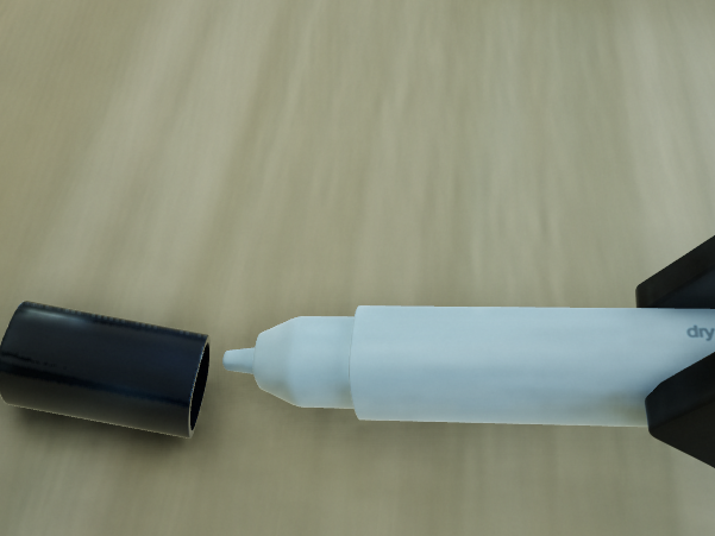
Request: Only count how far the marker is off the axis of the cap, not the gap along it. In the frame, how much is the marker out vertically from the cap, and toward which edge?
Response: 5 mm, toward the top edge
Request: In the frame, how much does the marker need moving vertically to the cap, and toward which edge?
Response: 5 mm, toward the bottom edge
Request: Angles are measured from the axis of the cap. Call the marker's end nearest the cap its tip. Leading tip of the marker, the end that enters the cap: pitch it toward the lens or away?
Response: Toward the lens
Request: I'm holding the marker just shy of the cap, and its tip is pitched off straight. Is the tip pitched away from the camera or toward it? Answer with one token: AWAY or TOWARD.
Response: AWAY
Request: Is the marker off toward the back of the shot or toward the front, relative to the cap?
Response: Toward the front
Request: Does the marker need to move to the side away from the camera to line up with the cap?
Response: Yes
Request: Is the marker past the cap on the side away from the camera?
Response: No
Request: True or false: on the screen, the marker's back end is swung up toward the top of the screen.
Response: True
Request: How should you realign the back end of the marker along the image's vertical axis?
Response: Tilt it down
